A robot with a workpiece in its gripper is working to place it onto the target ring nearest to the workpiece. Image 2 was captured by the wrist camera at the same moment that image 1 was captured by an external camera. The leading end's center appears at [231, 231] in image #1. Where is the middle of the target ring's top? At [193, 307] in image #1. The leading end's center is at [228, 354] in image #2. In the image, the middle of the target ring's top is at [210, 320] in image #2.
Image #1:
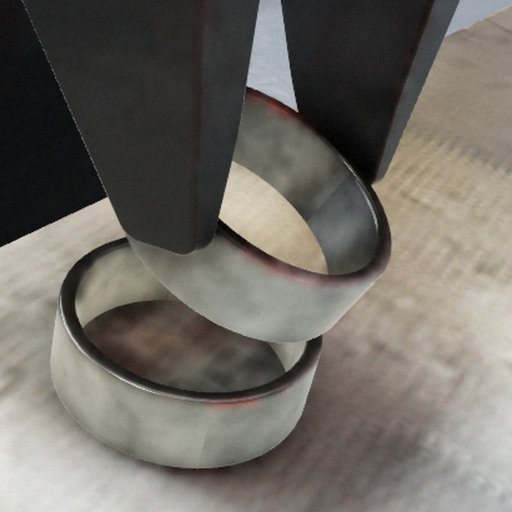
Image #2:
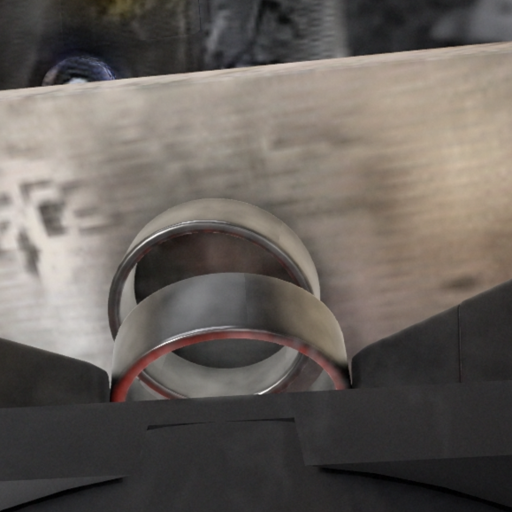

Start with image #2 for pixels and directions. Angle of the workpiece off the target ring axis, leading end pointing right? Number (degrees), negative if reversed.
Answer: -13
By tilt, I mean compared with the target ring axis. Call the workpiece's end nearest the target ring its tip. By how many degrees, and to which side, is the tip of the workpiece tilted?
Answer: 13° to the left
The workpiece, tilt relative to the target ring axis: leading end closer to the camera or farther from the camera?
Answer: Closer
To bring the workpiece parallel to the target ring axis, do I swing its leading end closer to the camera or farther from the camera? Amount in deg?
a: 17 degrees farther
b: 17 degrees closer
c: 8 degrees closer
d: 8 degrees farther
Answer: a
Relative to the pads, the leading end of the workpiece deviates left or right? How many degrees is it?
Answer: 0 degrees
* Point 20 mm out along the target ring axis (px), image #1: [220, 188]
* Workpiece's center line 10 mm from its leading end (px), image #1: [270, 183]
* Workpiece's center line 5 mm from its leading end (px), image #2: [229, 377]
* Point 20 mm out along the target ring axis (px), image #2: [193, 377]
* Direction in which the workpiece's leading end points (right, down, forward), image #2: [-0.01, -0.68, 0.73]
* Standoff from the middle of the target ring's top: 11 mm
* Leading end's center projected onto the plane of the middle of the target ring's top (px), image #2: [236, 322]
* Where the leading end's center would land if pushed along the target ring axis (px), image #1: [216, 296]
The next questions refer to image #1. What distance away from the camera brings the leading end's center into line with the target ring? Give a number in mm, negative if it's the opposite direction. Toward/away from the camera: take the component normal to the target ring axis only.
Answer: -4
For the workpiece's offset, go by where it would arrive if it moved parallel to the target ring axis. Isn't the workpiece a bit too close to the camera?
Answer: No
